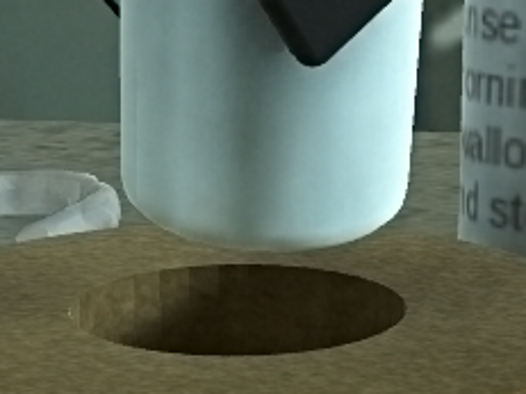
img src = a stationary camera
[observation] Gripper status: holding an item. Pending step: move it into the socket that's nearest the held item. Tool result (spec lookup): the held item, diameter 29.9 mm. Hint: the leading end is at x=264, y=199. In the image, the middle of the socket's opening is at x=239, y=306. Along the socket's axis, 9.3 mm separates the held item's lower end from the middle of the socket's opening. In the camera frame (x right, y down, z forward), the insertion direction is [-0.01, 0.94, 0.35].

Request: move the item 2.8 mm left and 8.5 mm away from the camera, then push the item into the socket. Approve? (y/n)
No. That move goes the wrong way. Tilt the item's top 3° left and 11° away from the camera, pivoting on its leading end. Shift the item 2.8 mm left and 8.5 mm towards the camera. Then push it straight in.
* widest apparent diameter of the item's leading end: 278 px
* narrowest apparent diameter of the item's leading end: 110 px
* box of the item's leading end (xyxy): [124, 147, 401, 257]
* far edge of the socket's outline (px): x=239, y=264
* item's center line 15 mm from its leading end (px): x=269, y=62
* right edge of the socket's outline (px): x=406, y=304
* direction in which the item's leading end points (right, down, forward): [-0.07, 0.86, 0.51]
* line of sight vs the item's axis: 67°
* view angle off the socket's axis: 74°
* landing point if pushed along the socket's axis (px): x=265, y=284
